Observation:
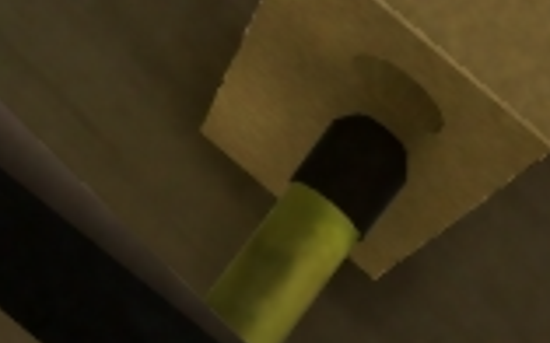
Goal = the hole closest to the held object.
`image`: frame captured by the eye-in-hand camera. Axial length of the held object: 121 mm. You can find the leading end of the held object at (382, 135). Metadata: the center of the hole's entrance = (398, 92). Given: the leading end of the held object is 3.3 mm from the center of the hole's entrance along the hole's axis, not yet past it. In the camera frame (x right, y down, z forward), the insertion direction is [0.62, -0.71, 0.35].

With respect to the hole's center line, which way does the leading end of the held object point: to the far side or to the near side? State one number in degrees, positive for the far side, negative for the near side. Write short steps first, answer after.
If it were straight, the held object would be seen about 68° from end-on
It's seen about 73° from end-on
Its tail end leans 73 - 68 = 5° to the far side, so its leading end points to the near side
=> -5
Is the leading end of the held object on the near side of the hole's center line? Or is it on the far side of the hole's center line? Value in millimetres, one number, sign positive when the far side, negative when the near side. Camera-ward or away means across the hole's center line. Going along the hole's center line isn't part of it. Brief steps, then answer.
Leading end at (382, 135), hole at (398, 92)
Gap along the axis ≈ 3.3 mm
Pushed straight in, it lands at (396, 118)
Its miss has a component of 21.2 px to the far side
Scale that way ≈ 2.89 px/mm
Offset = 21.2 / 2.89 = 7.3 mm
=> +7.3
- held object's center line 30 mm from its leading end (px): (245, 298)
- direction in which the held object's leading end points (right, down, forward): [0.63, -0.73, 0.26]
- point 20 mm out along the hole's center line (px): (308, 199)
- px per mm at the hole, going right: 7.4
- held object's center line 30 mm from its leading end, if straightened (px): (248, 295)
